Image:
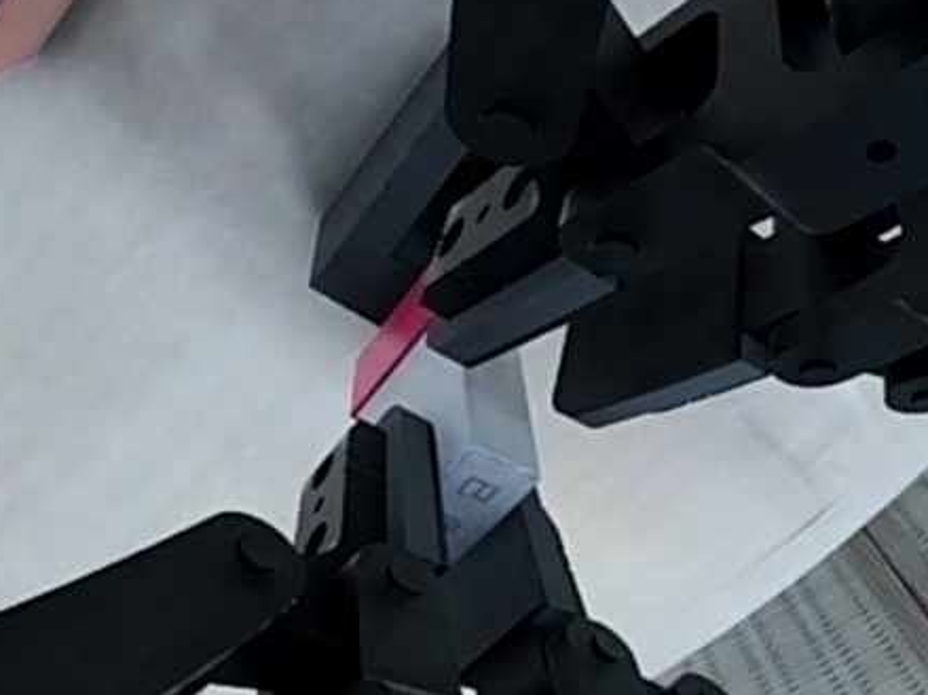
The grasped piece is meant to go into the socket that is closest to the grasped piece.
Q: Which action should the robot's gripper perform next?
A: Swing the grasped piece's back end 2° right, pivoting on its leading end. Move the grasped piece 16 mm right and 23 mm to the near side. Then slide it straight in.

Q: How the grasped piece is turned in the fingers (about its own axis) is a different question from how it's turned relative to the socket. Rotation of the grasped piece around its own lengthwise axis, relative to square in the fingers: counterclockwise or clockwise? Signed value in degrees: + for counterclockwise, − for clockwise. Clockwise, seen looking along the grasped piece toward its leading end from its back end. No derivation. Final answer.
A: 0
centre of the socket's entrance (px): [479, 210]
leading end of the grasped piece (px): [432, 322]
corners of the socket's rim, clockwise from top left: [497, 110], [573, 161], [463, 300], [387, 256]
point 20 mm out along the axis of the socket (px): [492, 249]
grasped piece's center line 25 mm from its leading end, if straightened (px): [440, 386]
